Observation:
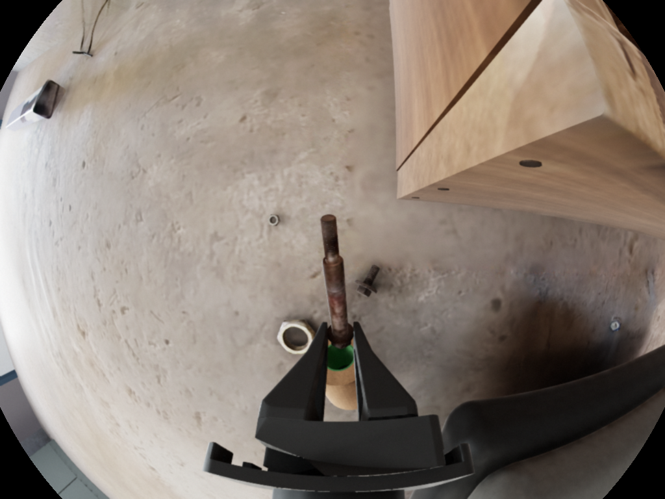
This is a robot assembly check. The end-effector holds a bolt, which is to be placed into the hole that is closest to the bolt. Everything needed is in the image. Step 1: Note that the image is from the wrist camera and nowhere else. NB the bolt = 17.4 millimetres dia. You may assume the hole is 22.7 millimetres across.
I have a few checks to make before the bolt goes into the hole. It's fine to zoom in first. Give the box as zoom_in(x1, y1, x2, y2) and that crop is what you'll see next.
zoom_in(270, 230, 420, 380)
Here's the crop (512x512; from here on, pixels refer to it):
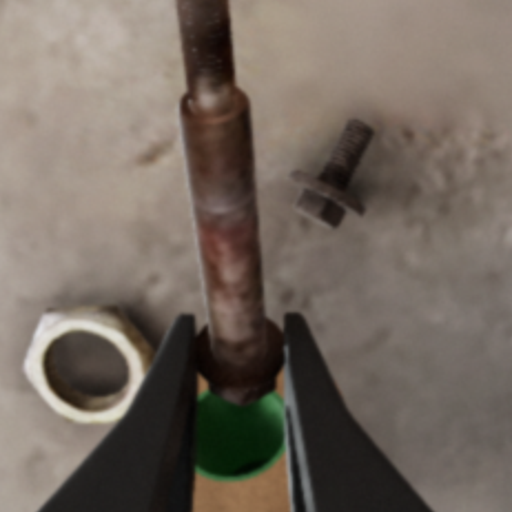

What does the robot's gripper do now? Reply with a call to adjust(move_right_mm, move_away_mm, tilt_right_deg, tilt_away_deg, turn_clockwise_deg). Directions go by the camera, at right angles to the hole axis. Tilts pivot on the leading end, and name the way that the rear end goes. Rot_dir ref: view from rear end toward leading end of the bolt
adjust(-5.6, 1.7, -7, 2, 0)

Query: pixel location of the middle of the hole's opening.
x=233, y=429

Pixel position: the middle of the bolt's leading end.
x=242, y=377

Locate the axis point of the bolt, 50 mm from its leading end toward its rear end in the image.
x=223, y=197

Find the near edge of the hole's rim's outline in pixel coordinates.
x=250, y=473

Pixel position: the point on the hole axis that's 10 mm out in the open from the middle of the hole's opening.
x=224, y=407

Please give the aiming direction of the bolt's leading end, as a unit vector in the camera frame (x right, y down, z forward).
[0.08, 0.80, 0.59]

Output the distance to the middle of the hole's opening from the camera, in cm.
18.9 cm

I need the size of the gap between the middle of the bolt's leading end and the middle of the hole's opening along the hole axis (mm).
20.6 mm

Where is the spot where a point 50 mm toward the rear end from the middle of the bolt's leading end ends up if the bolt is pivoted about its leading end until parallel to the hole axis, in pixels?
x=181, y=203

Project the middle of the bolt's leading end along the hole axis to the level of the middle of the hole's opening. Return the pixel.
x=261, y=426
